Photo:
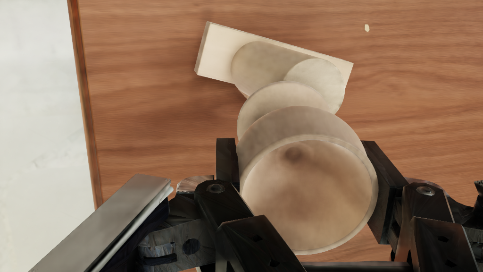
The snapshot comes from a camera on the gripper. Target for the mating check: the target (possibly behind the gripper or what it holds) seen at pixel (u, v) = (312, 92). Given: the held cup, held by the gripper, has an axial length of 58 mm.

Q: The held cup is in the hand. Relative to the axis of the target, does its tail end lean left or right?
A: Left

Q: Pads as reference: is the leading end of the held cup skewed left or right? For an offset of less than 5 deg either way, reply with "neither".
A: neither

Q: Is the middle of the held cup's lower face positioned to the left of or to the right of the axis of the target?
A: Left

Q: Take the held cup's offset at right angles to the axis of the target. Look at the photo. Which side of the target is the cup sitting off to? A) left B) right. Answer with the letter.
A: A

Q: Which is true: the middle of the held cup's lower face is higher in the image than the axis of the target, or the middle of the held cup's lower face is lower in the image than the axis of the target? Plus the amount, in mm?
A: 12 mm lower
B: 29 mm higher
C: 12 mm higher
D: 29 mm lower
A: A

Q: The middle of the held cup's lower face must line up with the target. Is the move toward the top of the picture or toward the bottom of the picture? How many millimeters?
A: 12 mm up

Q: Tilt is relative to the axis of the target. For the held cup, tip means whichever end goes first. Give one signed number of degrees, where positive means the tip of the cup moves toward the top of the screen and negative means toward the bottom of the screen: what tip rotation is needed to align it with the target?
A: -8

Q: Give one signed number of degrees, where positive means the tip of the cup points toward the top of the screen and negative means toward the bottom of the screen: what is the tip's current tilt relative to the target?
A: 8
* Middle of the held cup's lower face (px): (284, 124)
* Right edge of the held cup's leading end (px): (330, 125)
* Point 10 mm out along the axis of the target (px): (321, 97)
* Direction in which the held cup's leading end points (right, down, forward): [-0.04, -0.44, 0.90]
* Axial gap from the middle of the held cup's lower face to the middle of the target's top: 8 mm
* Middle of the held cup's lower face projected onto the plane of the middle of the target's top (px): (278, 119)
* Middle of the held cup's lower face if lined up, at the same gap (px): (319, 96)
